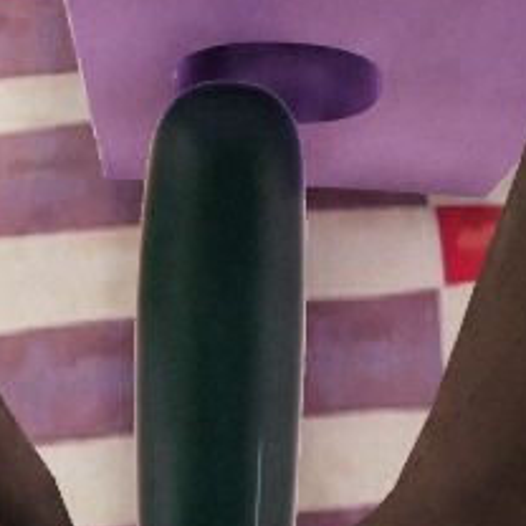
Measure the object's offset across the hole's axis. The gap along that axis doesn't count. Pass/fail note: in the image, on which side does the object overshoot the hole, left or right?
Left
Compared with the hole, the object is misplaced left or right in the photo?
Left
